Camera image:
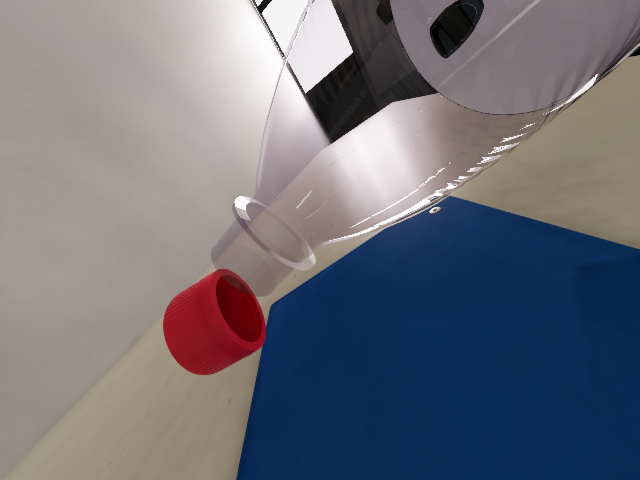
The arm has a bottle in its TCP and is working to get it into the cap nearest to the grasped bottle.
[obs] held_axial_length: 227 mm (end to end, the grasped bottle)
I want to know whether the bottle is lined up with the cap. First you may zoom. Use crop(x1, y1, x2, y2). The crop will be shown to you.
crop(50, 0, 440, 390)
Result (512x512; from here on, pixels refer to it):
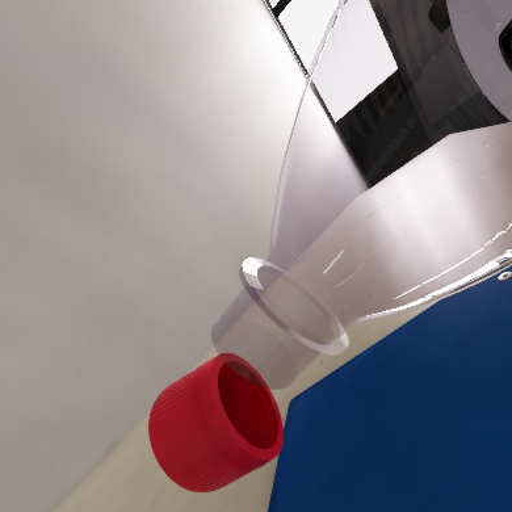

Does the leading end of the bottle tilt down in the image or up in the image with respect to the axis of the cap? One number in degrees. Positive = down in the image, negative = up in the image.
15

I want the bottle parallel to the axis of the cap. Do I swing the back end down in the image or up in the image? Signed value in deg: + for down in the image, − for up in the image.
15

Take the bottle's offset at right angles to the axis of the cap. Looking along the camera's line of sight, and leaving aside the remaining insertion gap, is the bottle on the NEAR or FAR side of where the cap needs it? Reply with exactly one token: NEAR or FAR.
NEAR

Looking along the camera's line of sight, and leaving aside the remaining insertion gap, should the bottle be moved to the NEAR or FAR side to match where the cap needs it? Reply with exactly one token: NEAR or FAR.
FAR

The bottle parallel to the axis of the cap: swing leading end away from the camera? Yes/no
No

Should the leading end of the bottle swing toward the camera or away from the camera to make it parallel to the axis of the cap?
Toward

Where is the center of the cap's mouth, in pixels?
(251, 402)

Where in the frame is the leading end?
(258, 350)

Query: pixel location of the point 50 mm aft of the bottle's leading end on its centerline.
(395, 198)

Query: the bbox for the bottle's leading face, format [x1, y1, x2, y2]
[211, 315, 296, 389]

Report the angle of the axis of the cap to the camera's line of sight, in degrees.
64°

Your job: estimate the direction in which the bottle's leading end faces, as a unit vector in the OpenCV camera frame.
[-0.68, 0.70, 0.21]

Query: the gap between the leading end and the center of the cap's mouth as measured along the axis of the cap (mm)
10.4 mm

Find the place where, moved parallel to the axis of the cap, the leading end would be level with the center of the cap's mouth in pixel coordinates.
(223, 370)

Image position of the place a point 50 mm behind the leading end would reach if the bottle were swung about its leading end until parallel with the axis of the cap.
(422, 254)
